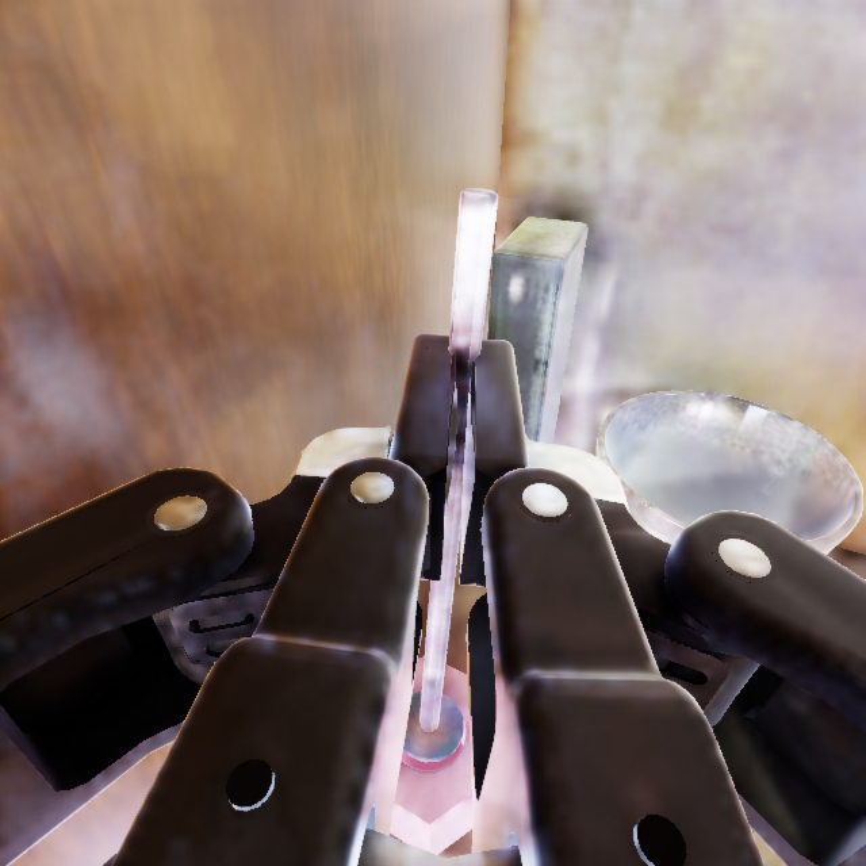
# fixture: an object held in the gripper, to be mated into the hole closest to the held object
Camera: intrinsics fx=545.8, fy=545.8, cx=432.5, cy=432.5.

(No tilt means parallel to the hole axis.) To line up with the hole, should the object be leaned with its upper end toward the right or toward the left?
Its upper end should be leaned toward the left.
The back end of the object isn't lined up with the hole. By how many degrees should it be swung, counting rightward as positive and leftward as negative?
-3.7°
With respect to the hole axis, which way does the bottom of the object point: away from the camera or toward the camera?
Toward
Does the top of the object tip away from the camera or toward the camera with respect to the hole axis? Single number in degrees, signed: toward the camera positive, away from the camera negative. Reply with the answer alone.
-4.3
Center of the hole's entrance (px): (427, 729)
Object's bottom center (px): (428, 726)
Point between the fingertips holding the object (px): (459, 385)
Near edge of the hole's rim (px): (429, 771)
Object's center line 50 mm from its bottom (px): (440, 605)
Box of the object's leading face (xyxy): [393, 693, 463, 763]
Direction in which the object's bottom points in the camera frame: [-0.05, 0.83, 0.55]
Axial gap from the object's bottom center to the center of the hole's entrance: 2 mm
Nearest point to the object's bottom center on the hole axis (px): (427, 726)
